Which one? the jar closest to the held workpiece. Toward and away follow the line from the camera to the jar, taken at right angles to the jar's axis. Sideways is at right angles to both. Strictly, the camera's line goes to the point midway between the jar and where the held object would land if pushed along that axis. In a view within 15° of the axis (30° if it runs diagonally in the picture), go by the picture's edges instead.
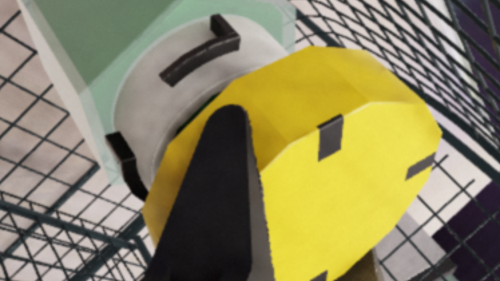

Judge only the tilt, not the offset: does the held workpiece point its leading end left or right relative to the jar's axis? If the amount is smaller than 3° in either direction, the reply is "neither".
neither
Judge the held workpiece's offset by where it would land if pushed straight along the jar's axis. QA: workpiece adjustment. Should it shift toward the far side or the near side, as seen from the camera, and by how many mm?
Far side, 2.1 mm
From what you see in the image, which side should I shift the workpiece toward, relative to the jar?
The left
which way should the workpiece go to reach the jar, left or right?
left
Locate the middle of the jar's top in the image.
[239, 145]
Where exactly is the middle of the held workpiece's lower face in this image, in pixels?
[274, 165]
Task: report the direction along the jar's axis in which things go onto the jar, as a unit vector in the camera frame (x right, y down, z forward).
[-0.54, -0.64, 0.54]
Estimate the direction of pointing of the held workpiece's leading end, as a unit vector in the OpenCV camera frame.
[-0.55, -0.64, 0.54]
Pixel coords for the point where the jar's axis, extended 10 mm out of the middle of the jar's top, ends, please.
[262, 174]
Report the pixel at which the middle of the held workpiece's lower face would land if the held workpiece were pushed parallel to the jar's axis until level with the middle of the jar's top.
[248, 132]
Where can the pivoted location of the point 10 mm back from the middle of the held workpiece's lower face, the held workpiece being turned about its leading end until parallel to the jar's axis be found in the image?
[300, 196]
